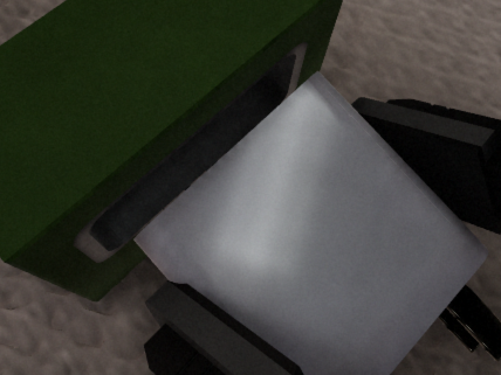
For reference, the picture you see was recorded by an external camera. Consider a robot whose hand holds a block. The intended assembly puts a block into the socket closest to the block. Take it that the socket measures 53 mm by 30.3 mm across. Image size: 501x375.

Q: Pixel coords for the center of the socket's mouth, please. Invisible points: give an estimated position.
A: (202, 153)
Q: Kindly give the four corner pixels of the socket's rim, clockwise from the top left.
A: (84, 229), (298, 47), (286, 99), (111, 254)
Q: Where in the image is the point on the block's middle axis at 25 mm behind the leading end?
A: (309, 246)
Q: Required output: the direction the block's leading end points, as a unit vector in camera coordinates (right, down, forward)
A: [-0.68, -0.72, 0.12]
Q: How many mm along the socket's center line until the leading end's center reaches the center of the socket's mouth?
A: 4.2 mm
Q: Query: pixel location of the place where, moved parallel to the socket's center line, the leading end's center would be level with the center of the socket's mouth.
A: (215, 142)
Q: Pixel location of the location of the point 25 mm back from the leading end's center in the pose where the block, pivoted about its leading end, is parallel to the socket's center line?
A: (311, 245)
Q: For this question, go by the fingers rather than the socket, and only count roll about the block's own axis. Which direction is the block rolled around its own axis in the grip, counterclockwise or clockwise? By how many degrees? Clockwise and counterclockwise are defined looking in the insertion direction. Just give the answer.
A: 11° counterclockwise
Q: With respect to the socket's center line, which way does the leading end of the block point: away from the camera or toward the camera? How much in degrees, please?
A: 8° toward
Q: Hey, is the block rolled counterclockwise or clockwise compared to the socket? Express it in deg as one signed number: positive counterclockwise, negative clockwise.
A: 2
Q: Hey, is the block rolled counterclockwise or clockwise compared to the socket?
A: counterclockwise
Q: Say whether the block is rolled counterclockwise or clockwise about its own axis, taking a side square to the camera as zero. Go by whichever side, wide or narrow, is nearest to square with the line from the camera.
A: clockwise
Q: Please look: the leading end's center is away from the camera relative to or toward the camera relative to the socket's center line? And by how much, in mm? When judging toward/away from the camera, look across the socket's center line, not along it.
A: 0.9 mm away
